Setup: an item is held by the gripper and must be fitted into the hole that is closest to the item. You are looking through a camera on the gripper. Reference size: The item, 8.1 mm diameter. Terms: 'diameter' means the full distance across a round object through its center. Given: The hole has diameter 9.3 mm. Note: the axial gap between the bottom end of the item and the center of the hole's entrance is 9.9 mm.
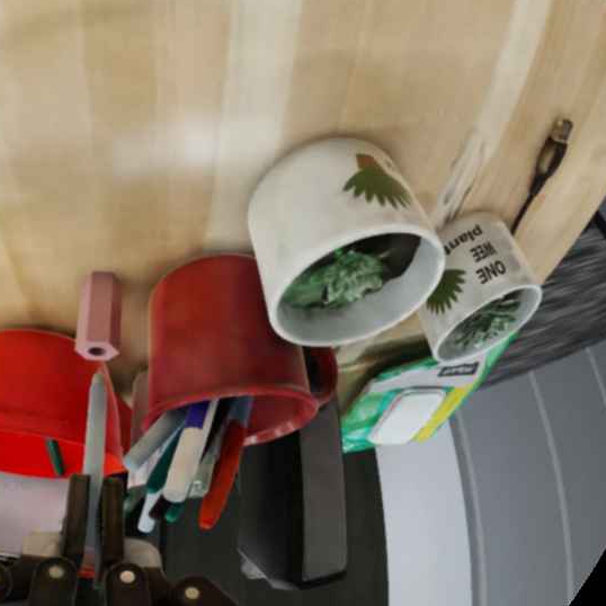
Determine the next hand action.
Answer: Tilt the item's rear end 19° further from the camera, pivoting on its leading end. Shift the item 2.0 mm to the left and 2.0 mm further from the camera. Then push it straight in.
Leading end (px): [100, 367]
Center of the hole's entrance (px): [97, 351]
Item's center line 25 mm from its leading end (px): [97, 406]
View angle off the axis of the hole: 62°
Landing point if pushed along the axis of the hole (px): [101, 350]
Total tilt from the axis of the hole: 19°
